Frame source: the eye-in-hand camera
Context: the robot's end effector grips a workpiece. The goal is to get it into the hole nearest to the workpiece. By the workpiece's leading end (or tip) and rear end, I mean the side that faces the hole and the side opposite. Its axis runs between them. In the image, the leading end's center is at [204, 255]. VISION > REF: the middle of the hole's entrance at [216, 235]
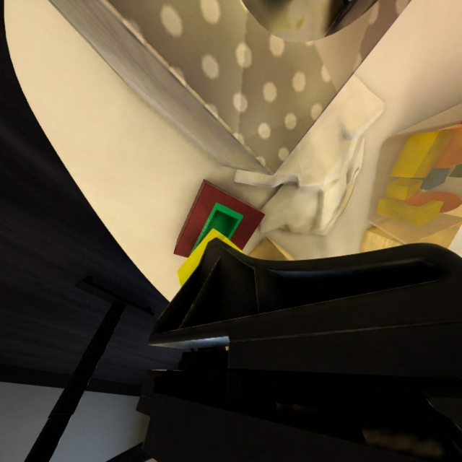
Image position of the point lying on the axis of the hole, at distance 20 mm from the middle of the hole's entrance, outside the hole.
[218, 243]

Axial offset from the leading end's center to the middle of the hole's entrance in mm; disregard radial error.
Hard to tell from this far: probably 17 to 36 mm. A closer look would help.

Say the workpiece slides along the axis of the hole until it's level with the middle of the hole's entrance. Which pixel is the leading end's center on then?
[203, 243]

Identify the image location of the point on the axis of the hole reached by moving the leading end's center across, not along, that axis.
[219, 246]

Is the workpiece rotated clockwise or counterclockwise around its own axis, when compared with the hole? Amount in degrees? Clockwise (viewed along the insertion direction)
19.5° clockwise

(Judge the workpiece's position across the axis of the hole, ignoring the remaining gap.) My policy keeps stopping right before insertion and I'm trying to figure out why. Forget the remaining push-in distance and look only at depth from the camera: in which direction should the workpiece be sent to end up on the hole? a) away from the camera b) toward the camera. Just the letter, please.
b

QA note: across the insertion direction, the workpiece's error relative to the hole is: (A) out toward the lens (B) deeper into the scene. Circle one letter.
B

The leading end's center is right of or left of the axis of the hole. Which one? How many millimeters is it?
17 mm left

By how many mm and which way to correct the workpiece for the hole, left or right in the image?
17 mm right

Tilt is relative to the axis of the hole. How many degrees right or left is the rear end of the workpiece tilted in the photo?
16.8° right.

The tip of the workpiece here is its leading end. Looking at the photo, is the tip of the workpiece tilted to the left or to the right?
To the left.
